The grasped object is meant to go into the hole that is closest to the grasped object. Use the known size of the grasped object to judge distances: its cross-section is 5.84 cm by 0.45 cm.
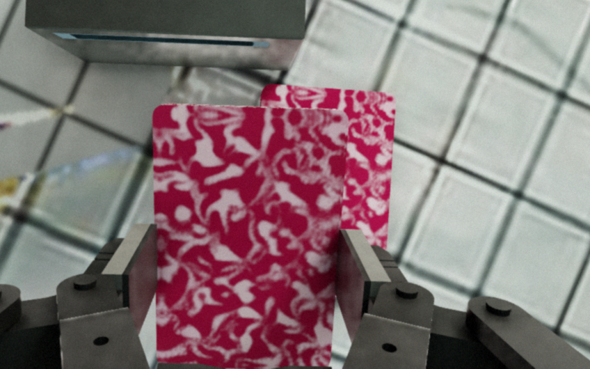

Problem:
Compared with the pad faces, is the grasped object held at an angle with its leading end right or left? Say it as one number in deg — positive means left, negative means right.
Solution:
0

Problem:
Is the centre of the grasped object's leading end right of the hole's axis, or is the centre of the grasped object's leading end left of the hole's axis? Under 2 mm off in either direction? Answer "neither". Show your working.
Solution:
Leading end at (252, 105), hole at (163, 40)
Gap along the axis ≈ 22.5 mm
Pushed straight in, it lands at (254, 30)
Its miss has a component of 90.5 px right
Scale that way ≈ 3.18 px/mm
Offset = 90.5 / 3.18 = 28.5 mm
So: Right

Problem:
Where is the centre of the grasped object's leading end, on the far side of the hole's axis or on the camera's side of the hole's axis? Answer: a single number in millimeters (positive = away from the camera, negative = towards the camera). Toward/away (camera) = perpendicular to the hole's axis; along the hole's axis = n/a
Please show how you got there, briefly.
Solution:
Leading end at (252, 105), hole at (163, 40)
Gap along the axis ≈ 22.5 mm
Pushed straight in, it lands at (254, 30)
Its miss has a component of 15.4 px towards the camera
Scale that way ≈ 0.77 px/mm
Offset = 15.4 / 0.77 = 20.0 mm
So: -20.0

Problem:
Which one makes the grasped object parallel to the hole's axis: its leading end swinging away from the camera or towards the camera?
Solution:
Away

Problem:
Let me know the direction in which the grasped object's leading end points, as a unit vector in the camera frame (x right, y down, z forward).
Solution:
[0.04, -0.98, -0.22]

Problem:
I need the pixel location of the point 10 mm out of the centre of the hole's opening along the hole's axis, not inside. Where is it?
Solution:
(162, 70)

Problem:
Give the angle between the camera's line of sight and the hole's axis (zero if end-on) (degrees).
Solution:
77°

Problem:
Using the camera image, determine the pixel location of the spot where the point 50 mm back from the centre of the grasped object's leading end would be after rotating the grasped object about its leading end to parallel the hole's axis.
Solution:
(246, 273)
